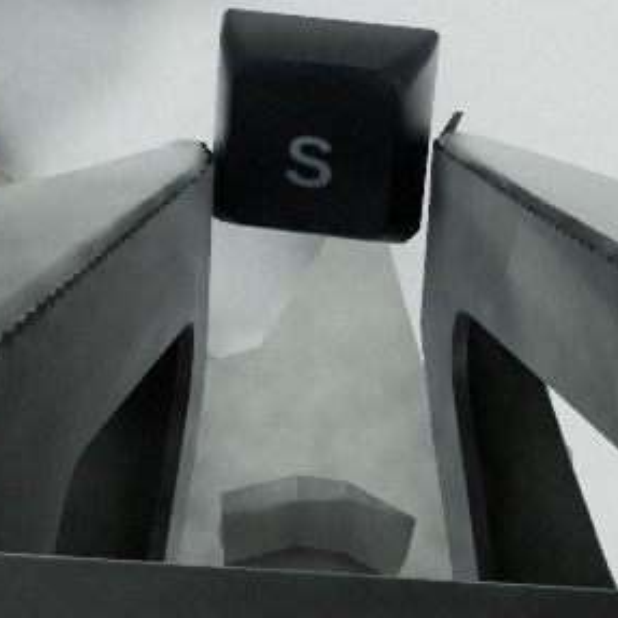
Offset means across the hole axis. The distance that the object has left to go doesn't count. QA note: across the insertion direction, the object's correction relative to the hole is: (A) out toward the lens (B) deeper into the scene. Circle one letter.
A
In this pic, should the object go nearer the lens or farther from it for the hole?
Nearer
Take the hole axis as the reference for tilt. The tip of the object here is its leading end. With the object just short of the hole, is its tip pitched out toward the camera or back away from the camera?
Out toward the camera
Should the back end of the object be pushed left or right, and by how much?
Left, 4°
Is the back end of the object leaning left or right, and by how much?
Right, 4°
